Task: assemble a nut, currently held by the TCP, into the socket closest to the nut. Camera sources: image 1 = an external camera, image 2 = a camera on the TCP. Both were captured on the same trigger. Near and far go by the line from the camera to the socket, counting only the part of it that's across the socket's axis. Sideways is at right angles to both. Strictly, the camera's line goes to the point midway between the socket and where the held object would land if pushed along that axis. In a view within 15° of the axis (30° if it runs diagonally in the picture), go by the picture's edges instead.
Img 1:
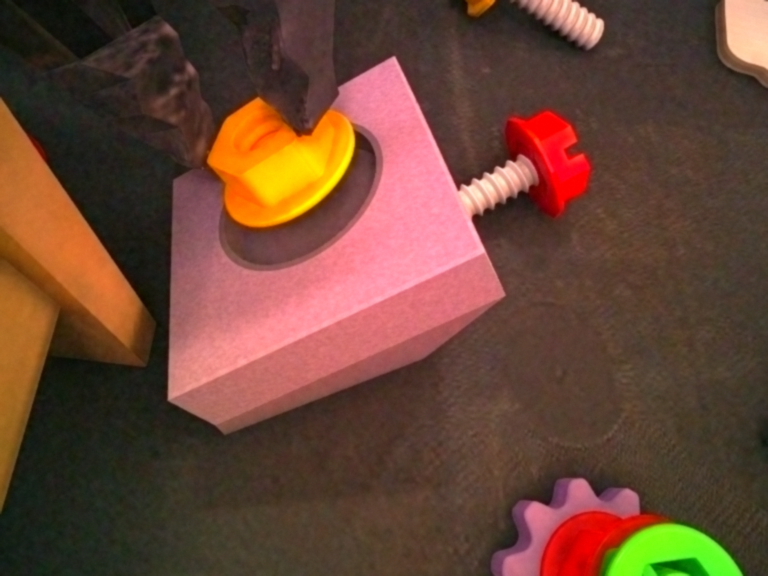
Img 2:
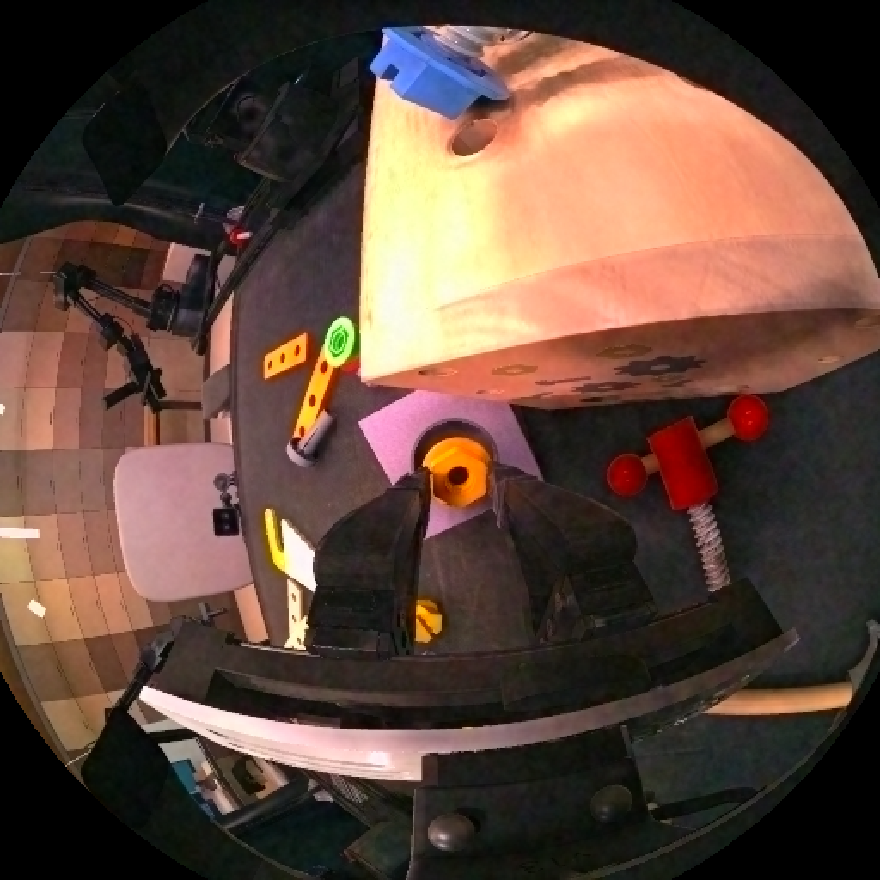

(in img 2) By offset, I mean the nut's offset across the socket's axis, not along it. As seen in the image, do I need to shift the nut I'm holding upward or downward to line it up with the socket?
upward
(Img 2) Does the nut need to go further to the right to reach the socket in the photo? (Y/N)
N
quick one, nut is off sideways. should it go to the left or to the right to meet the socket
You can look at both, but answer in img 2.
to the left
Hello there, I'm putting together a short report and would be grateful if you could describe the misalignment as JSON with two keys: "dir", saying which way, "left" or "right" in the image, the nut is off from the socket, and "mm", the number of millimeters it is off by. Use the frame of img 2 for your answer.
{"dir": "right", "mm": 1}
